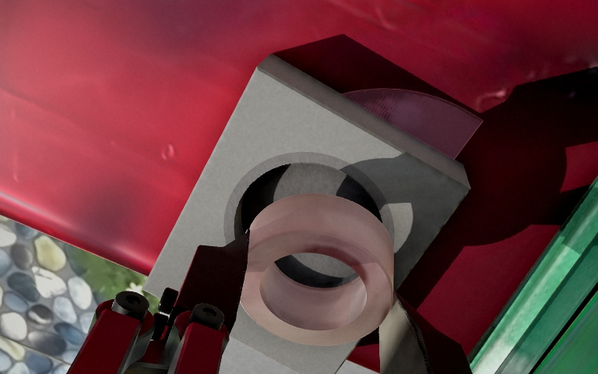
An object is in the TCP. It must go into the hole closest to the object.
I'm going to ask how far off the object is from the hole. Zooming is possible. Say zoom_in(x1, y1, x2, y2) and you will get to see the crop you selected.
zoom_in(190, 40, 470, 320)
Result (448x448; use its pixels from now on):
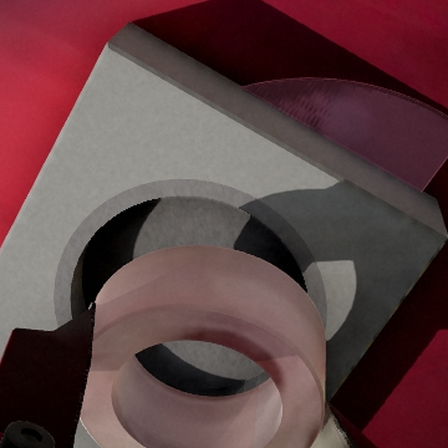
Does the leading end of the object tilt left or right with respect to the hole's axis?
Left
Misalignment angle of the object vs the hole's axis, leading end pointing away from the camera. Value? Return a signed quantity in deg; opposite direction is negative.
-14
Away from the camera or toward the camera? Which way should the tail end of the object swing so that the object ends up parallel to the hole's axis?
Toward
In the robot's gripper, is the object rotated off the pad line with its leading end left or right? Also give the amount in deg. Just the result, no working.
0 degrees
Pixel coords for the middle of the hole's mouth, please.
[187, 309]
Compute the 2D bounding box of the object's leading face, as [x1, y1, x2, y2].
[91, 243, 325, 422]
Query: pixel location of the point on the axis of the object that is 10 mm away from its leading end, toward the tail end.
[200, 377]
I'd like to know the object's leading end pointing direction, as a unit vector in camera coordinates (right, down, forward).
[0.13, -0.58, 0.81]
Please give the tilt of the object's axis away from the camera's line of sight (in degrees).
42
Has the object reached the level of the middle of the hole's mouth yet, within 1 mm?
No
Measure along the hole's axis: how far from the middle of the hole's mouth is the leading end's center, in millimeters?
11 mm
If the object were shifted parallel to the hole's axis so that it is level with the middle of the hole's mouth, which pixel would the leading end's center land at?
[213, 311]
